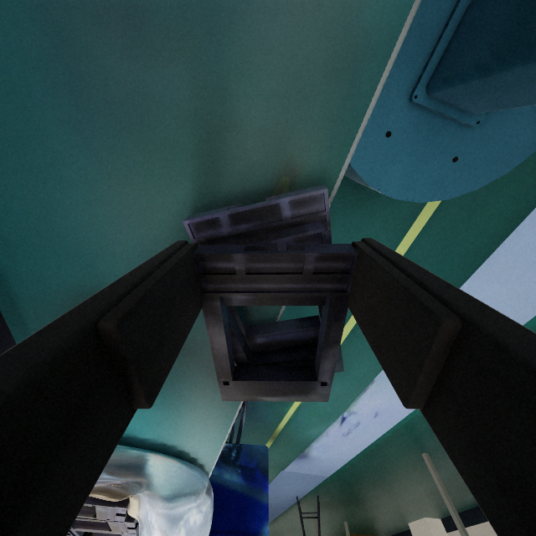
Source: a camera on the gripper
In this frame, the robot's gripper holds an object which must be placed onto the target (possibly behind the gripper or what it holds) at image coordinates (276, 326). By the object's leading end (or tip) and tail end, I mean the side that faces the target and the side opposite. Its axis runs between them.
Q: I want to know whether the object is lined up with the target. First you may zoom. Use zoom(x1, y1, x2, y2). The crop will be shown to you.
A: zoom(60, 110, 380, 430)
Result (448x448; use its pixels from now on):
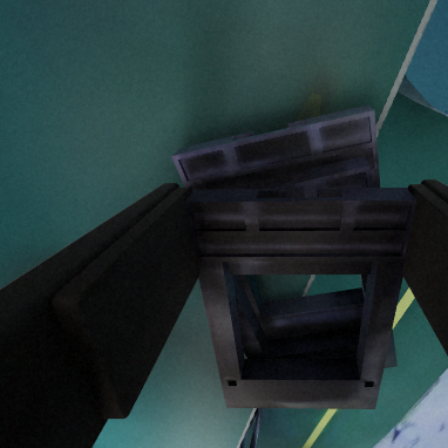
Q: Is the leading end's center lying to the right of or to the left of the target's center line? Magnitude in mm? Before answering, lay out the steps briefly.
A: Leading end at (299, 308), target at (302, 303)
Gap along the axis ≈ 1.9 mm
Pushed straight on, it lands at (299, 304)
Its miss has a component of 3.0 px to the left
Scale that way ≈ 3.18 px/mm
Offset = 3.0 / 3.18 = 0.9 mm
So: 0.9 mm left
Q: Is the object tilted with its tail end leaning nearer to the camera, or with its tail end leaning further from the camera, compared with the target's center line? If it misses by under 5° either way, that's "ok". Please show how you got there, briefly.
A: Leading end at (299, 308)
10 mm back along its center line: (300, 335)
If it were straight, that would be at (300, 336)
The difference has a component of 0.9 px nearer to the camera
At about 2.37 px/mm, that's 0.9 / 2.37 = 0.4 mm
Its tail end leans asin(0.4 / 10) = 2° that way, so its leading end points further from the camera
So: ok
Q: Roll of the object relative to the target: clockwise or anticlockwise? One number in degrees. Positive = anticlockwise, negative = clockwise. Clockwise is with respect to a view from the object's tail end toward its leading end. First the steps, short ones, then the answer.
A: Across its leading end, its midline runs from (215, 308) to (385, 308)
Matched to the target, that would run from (220, 322) to (385, 293)
So it's rolled about 14° clockwise
So: -14
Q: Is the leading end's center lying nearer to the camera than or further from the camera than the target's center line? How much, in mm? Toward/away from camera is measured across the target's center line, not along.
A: 0.3 mm further
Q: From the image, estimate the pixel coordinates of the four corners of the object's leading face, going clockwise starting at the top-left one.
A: (192, 189), (407, 187), (370, 388), (230, 386)
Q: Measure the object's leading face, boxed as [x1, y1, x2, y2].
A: [192, 187, 407, 388]
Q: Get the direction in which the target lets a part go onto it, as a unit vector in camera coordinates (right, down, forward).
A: [0.01, -0.51, 0.86]
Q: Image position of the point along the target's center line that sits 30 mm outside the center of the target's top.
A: (305, 403)
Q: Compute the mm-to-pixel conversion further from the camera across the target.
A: 2.3
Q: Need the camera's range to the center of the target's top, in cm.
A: 9.6 cm
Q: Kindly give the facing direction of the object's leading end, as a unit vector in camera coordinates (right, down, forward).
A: [0.02, -0.48, 0.88]
